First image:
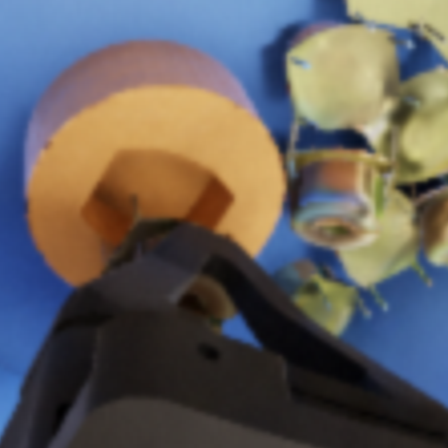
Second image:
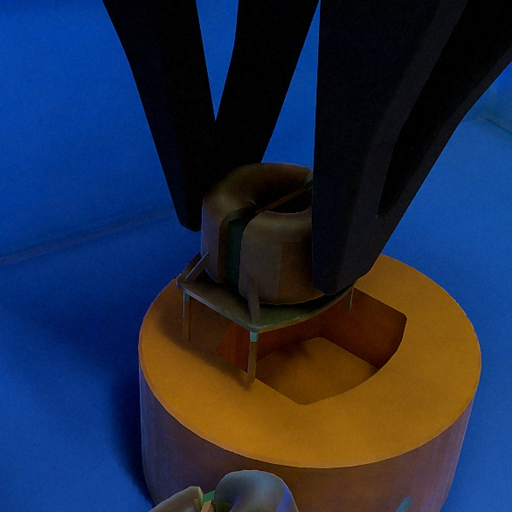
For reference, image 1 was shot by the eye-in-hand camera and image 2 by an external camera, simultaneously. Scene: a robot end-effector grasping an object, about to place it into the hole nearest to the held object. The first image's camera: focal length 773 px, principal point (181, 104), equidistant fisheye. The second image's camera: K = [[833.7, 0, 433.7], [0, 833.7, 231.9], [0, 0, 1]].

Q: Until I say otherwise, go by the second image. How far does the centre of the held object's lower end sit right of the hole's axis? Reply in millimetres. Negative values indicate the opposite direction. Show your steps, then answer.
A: Leading end at (270, 324), hole at (316, 333)
Gap along the axis ≈ 2.0 mm
Pushed straight in, it lands at (269, 332)
Its miss has a component of 46.8 px left
Scale that way ≈ 5.21 px/mm
Offset = 46.8 / 5.21 = 9.0 mm
So: -9.0
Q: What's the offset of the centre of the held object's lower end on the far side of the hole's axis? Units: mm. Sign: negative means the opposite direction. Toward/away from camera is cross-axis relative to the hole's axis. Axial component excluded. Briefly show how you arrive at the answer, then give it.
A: The second image: leading end at (270, 324), hole at (316, 333)
The first image: leading end at (166, 238), hole at (158, 206)
Let g be the gap along the axis, d the offset away from the second image's camera, and s the offset to the right in the second image
s ≈ -9.0 mm
In the second image it looks 0.8 mm out along the axis: 0.76 g + 0.65 d + 0.02 s = 0.8
In the first image it looks -0.1 mm across the axis (right is positive): -0.99 d + 0.11 s = -0.1
Solving: g = 2.1 mm, d = -0.9 mm
So: -0.9
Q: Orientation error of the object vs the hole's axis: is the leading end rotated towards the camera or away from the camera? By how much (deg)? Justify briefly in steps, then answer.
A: If it were straight, the object would be seen about 50° from end-on
It's seen about 51° from end-on
Its tail end leans 51 - 50 = 1° away from the camera, so its leading end points towards the camera
So: 1 degree towards
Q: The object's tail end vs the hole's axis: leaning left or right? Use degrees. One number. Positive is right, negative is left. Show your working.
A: Leading end at (270, 324)
20 mm back along its center line: (278, 237)
If it were straight, that would be at (276, 238)
The difference has a component of 1.1 px right
At about 5.67 px/mm, that's 1.1 / 5.67 = 0.2 mm
Its tail end leans asin(0.2 / 20) = 1° that way, so its leading end points left
So: 1
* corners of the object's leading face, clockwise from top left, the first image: (133, 192), (231, 233), (197, 280), (100, 243)
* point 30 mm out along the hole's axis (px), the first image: (179, 281)
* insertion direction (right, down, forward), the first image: [-0.17, -0.44, 0.88]
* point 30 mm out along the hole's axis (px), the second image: (331, 203)
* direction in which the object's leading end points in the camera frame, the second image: [-0.17, 0.84, 0.52]
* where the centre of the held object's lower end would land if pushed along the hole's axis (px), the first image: (165, 234)
